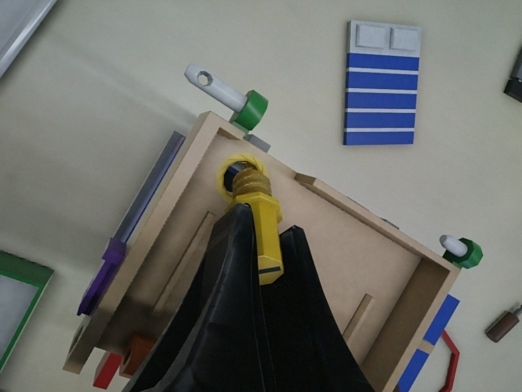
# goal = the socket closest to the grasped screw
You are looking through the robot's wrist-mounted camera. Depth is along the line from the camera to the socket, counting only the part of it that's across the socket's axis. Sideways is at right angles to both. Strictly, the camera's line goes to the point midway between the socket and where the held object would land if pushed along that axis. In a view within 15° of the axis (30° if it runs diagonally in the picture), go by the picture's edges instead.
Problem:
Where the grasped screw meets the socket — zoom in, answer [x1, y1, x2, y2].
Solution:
[210, 150, 310, 250]
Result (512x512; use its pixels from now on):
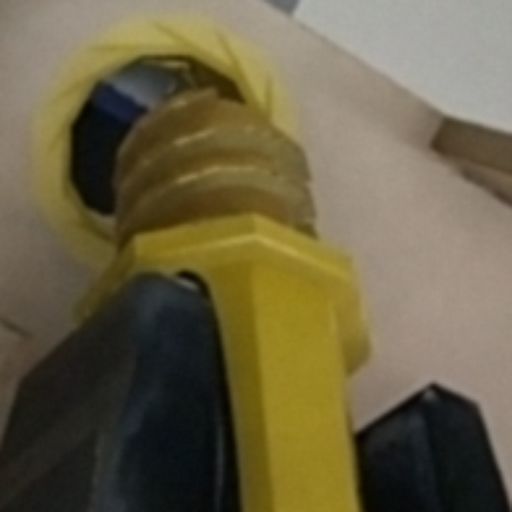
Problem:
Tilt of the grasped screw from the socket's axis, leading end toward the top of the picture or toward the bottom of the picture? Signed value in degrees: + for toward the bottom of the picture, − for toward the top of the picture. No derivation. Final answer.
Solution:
-35
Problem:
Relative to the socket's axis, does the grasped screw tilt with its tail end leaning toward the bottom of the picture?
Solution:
yes
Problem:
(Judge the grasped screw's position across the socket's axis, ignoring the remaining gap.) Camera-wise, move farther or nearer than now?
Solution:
Nearer
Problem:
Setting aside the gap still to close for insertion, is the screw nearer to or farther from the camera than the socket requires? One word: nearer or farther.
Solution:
farther
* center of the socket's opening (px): (167, 153)
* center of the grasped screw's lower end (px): (210, 154)
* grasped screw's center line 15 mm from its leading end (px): (219, 267)
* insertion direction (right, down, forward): [-0.30, -0.17, 0.94]
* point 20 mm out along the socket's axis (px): (224, 182)
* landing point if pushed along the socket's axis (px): (182, 141)
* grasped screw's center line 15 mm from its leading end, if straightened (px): (258, 176)
